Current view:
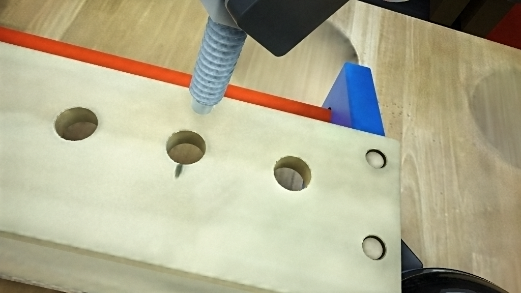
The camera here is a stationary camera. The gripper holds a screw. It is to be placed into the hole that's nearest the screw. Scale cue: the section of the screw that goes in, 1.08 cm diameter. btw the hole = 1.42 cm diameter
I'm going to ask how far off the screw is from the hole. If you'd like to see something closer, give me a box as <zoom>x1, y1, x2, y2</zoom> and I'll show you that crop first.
<zoom>60, 0, 290, 230</zoom>
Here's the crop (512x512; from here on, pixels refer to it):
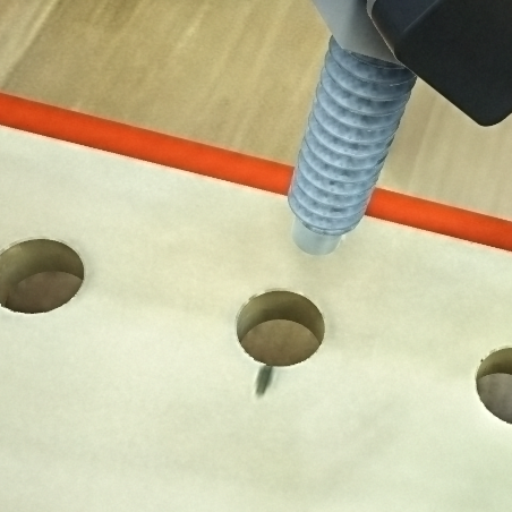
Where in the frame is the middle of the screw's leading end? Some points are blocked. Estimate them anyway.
[314, 237]
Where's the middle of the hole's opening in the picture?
[281, 326]
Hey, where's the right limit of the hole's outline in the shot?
[325, 328]
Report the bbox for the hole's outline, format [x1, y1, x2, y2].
[236, 289, 324, 365]
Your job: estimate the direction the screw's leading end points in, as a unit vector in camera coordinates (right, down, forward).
[-0.32, 0.54, 0.78]
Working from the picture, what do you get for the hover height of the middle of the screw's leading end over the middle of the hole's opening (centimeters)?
2.10 cm
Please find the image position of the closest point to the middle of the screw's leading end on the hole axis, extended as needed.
[282, 255]
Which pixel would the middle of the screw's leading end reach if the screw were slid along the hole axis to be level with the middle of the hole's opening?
[309, 309]
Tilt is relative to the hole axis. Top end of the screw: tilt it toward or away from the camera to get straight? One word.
toward
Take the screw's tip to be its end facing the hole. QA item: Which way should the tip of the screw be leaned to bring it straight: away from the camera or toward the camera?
The tip should be leaned 4° away from the camera.
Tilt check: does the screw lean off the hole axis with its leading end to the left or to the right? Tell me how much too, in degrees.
left, 9°
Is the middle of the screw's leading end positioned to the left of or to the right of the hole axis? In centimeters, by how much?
right, 0.45 cm
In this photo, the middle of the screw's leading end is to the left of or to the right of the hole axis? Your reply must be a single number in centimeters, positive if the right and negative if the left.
0.45
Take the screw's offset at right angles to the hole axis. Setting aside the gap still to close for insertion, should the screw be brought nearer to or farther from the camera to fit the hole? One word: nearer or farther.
nearer
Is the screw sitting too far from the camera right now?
Yes
